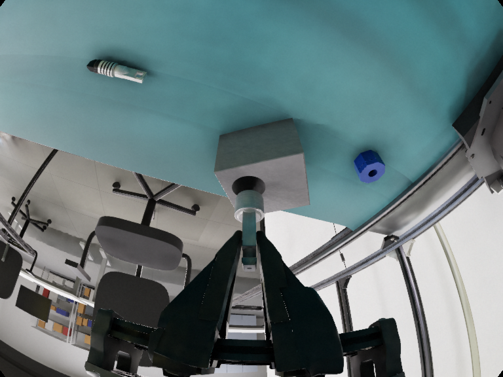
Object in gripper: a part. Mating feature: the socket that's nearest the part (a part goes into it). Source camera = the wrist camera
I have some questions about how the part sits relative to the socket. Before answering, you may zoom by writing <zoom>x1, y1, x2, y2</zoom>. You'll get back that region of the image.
<zoom>170, 130, 330, 290</zoom>
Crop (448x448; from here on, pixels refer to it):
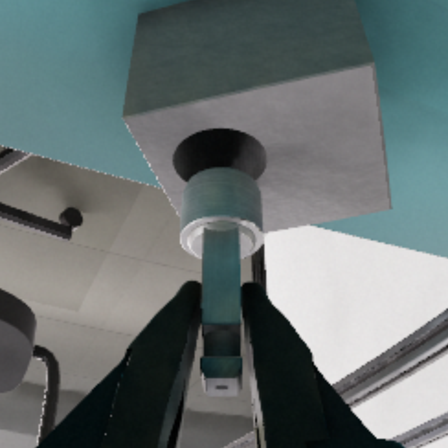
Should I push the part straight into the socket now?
Yes. It's lined up and straight, so guide it straight in.
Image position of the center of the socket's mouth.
(220, 161)
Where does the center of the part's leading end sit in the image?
(221, 189)
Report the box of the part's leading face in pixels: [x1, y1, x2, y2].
[184, 165, 259, 211]
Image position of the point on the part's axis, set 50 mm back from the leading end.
(221, 362)
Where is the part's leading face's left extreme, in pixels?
(184, 189)
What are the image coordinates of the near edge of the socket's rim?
(219, 128)
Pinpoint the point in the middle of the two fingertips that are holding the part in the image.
(222, 289)
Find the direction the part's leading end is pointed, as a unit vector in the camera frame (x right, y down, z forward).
[-0.01, -0.76, 0.65]
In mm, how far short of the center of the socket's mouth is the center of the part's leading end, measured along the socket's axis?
11 mm
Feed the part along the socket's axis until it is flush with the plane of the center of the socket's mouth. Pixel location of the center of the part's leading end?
(221, 160)
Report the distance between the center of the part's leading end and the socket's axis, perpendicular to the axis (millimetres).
0 mm
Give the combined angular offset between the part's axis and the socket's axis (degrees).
1°
